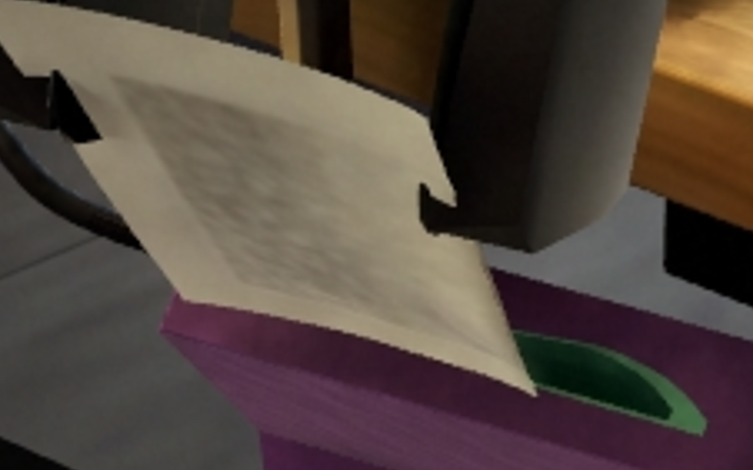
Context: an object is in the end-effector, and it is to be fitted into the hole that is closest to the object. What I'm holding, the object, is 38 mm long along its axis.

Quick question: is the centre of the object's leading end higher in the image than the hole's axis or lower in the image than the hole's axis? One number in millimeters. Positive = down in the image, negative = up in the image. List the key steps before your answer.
Leading end at (362, 343), hole at (490, 344)
Gap along the axis ≈ 2.6 mm
Pushed straight in, it lands at (371, 355)
Its miss has a component of 9.6 px down in the image
Scale that way ≈ 13.27 px/mm
Offset = 9.6 / 13.27 = 0.7 mm
Answer: 0.7
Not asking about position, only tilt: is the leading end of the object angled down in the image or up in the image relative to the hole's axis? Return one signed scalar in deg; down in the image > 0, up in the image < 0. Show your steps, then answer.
Leading end at (362, 343)
30 mm back along its center line: (239, 122)
If it were straight, that would be at (224, 160)
The difference has a component of 38.8 px up in the image
At about 16.31 px/mm, that's 38.8 / 16.31 = 2.4 mm
Its tail end leans asin(2.4 / 30) = 5° that way, so its leading end points down in the image
Answer: 5
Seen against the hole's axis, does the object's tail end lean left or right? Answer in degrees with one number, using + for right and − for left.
1
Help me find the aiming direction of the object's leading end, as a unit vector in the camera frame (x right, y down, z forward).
[0.02, 0.32, 0.95]
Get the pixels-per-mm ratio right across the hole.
13.9
